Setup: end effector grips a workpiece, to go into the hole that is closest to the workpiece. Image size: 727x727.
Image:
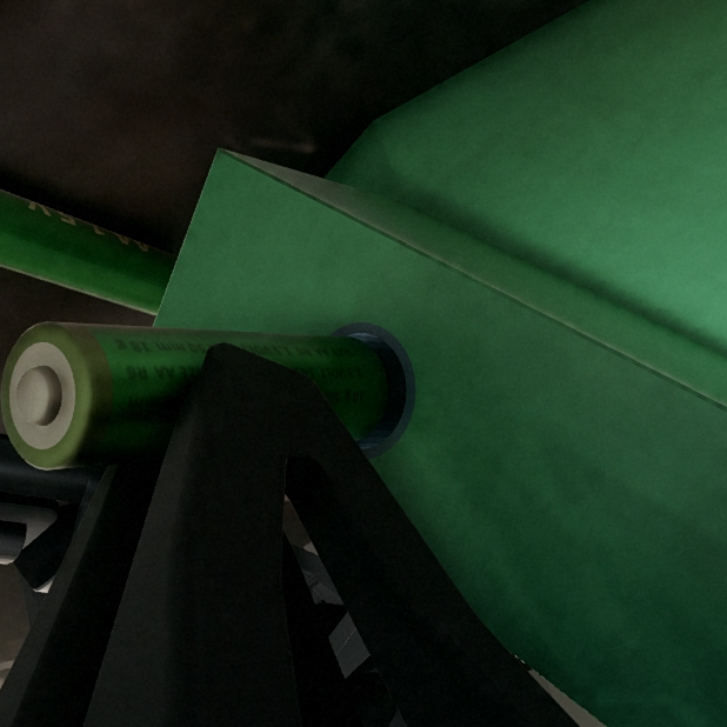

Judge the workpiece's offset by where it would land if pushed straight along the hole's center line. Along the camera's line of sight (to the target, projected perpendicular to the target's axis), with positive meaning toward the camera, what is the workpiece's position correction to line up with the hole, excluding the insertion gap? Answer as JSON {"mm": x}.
{"mm": 1.6}
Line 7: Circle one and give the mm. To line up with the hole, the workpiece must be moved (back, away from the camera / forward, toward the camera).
Forward, toward the camera, 1.6 mm
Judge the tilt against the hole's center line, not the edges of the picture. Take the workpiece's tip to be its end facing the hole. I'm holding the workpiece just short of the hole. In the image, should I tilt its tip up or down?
Down
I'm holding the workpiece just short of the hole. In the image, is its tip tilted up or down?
Up
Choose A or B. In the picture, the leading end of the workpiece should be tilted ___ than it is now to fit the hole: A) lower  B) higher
A
